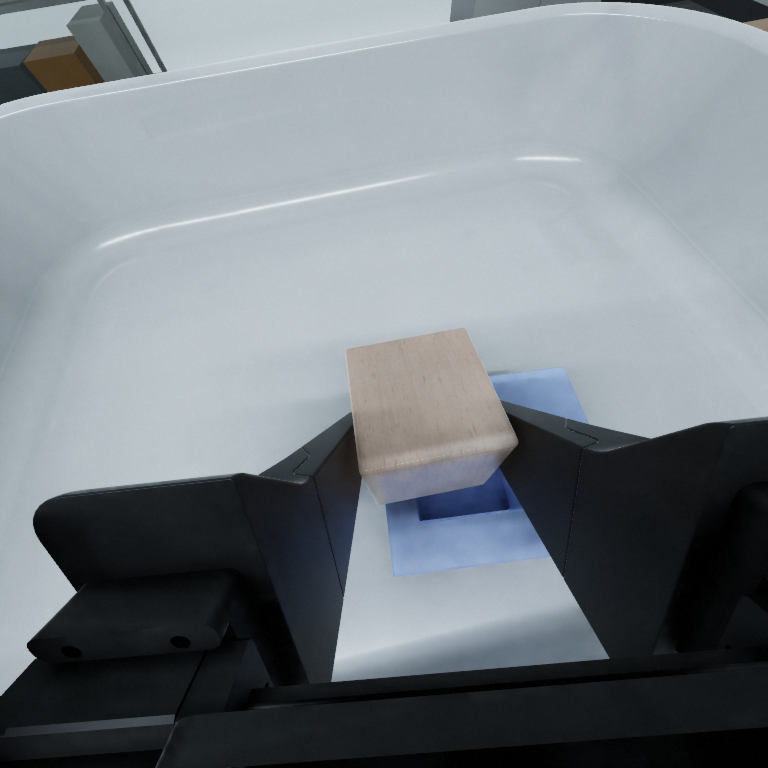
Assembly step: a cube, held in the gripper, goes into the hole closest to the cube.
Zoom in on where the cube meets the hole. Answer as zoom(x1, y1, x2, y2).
zoom(230, 320, 550, 640)
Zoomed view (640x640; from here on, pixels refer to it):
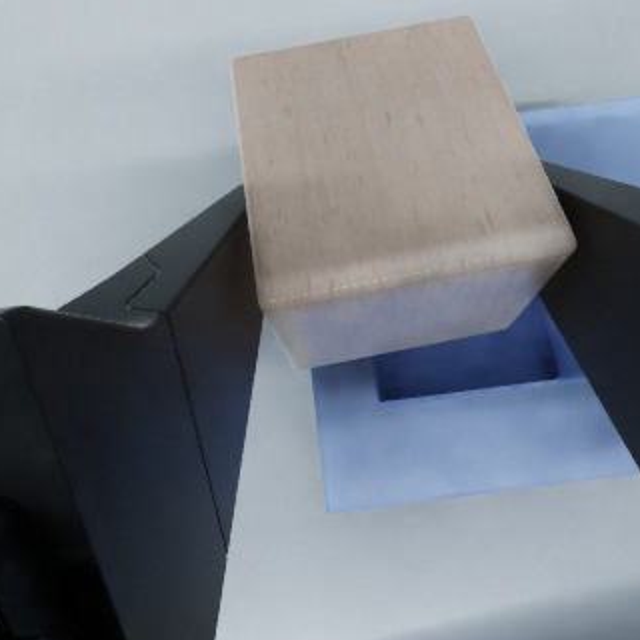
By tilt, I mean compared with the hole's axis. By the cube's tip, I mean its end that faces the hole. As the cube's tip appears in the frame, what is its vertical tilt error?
Tip tilted down
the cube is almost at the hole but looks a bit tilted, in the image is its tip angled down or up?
its tip is angled down.
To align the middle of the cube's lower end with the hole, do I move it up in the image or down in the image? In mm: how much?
Down, 4.8 mm
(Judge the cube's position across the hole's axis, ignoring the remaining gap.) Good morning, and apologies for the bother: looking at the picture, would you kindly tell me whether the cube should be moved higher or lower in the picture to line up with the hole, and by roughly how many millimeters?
Lower, by 4.8 mm
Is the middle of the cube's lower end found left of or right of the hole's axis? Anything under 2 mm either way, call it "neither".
Left
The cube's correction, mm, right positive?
21.7 mm
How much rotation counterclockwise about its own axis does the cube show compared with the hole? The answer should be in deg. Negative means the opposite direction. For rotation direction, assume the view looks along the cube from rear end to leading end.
+4
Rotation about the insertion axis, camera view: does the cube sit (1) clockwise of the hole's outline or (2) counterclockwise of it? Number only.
2
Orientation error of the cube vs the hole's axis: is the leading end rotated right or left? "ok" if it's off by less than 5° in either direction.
ok
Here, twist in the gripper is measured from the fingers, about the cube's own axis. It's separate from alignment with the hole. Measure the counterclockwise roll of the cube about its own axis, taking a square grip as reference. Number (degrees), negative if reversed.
+5
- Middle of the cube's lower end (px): (375, 244)
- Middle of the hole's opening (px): (465, 275)
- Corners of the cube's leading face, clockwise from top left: (264, 175), (442, 141), (510, 329), (293, 373)
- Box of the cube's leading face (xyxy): [264, 141, 510, 373]
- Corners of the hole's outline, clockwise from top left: (345, 187), (538, 162), (605, 378), (379, 407)
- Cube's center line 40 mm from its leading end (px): (380, 154)
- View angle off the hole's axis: 15°
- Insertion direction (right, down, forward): [0.06, 0.41, 0.91]
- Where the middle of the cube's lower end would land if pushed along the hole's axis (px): (373, 255)
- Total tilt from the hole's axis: 9°
